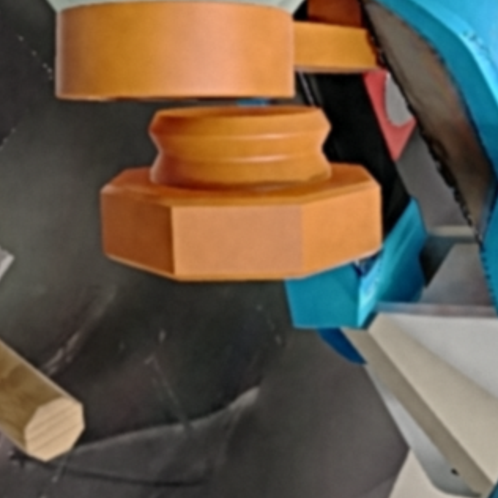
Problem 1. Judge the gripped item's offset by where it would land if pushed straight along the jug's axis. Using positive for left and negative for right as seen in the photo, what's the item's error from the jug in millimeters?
-11 mm
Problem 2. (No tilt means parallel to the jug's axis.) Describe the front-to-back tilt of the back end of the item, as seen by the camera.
Leaning away from the camera
